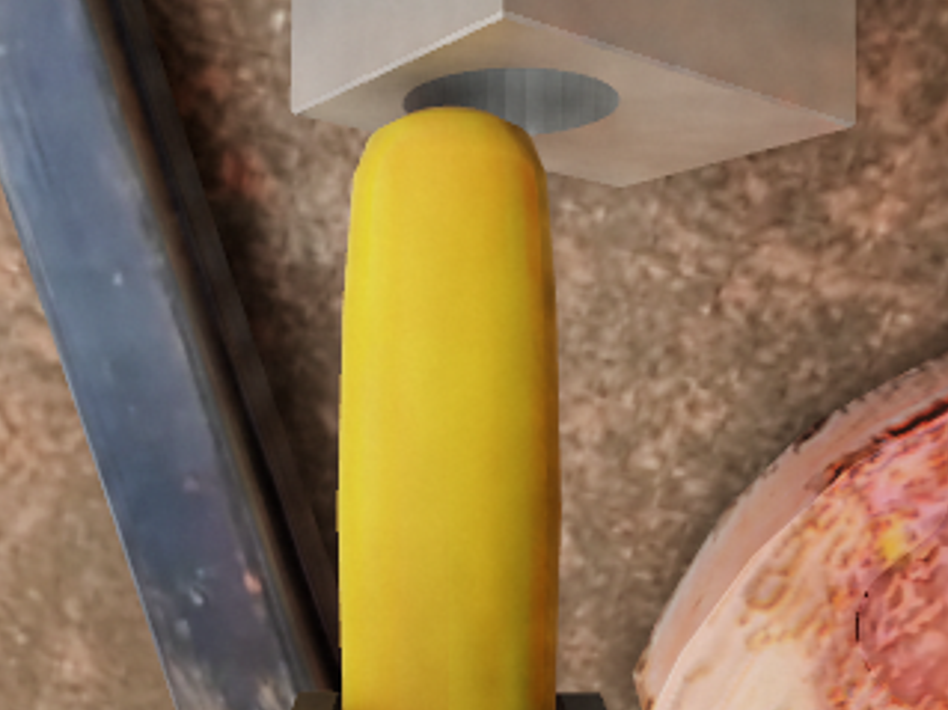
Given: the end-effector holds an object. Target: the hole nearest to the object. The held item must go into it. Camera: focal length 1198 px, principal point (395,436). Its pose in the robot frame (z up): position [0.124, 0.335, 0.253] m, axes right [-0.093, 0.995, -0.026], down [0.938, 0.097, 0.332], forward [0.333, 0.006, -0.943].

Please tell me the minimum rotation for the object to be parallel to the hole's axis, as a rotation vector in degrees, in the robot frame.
[0, 4, 0]
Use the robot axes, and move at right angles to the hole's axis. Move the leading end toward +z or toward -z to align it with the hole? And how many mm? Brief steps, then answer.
Move to the right ≈ 7.8 mm, along [-0.11, 0.99, 0.04]
Move further from the camera ≈ 3.5 mm, along [0.36, 0.08, -0.93]
z: 7.8 × 0.04 + 3.5 × -0.93 = -2.9 mm
Final answer: -z, 2.9 mm
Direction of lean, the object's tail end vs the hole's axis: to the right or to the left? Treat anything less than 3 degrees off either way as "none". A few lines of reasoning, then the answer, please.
Leading end at (450,124)
50 mm back along its center line: (449,509)
If it were straight, that would be at (447,510)
The difference has a component of 2.8 px to the right
At about 7.91 px/mm, that's 2.8 / 7.91 = 0.4 mm
Its tail end leans asin(0.4 / 50) = 0° that way
Final answer: none
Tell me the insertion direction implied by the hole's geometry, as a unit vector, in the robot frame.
[-0.92, -0.09, -0.37]
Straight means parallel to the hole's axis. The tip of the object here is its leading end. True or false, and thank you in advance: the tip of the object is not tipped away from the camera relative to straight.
False
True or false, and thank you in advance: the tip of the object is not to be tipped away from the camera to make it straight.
True
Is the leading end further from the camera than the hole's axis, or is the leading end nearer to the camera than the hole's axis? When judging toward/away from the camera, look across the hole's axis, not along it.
Nearer
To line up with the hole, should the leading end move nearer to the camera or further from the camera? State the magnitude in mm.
Further, 3.5 mm
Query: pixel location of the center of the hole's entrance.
(510,105)
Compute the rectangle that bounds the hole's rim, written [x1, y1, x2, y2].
[402, 67, 619, 136]
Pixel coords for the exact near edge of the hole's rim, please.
(513,67)
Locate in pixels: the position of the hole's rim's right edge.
(619,103)
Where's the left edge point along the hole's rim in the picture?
(402,106)
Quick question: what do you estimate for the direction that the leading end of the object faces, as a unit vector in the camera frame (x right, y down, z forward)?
[0.01, -0.99, 0.11]
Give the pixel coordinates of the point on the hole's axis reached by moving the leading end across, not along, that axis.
(510,131)
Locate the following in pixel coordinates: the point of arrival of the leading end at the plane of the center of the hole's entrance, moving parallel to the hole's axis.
(450,97)
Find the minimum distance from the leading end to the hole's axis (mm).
8.6 mm
